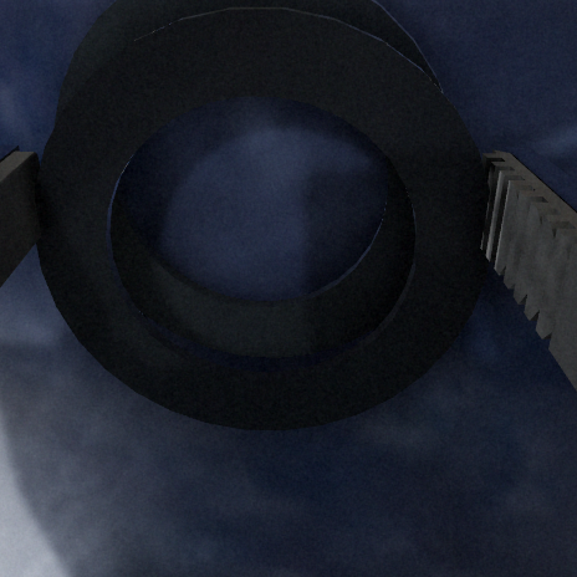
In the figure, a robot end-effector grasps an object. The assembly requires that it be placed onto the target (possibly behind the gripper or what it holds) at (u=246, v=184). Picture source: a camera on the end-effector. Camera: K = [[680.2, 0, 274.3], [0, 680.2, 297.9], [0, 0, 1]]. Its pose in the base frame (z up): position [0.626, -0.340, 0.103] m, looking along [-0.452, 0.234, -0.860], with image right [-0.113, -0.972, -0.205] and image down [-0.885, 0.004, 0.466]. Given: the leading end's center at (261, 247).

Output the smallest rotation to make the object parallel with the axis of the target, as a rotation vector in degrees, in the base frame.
[-9, 2, 0]

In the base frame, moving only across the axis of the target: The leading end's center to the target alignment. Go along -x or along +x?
+x

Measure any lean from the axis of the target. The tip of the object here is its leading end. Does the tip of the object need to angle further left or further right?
Further right

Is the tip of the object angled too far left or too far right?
Too far left

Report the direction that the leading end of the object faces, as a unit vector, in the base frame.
[0.03, 0.16, -0.99]

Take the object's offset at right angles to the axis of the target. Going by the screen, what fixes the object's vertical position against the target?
Bring it higher

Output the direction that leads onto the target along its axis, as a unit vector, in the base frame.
[0.00, 0.00, -1.00]

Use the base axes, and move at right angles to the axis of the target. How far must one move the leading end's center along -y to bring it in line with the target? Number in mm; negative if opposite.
-4.4

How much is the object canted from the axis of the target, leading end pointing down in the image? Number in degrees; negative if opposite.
-1

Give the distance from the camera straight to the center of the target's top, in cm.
10.9 cm

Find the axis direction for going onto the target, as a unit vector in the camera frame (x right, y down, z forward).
[0.21, -0.47, 0.86]

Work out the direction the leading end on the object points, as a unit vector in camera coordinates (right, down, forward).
[0.04, -0.49, 0.87]

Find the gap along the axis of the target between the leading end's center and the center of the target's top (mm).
11.4

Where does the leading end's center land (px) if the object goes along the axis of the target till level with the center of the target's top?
(277, 218)

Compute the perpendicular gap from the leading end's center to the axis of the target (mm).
7.4
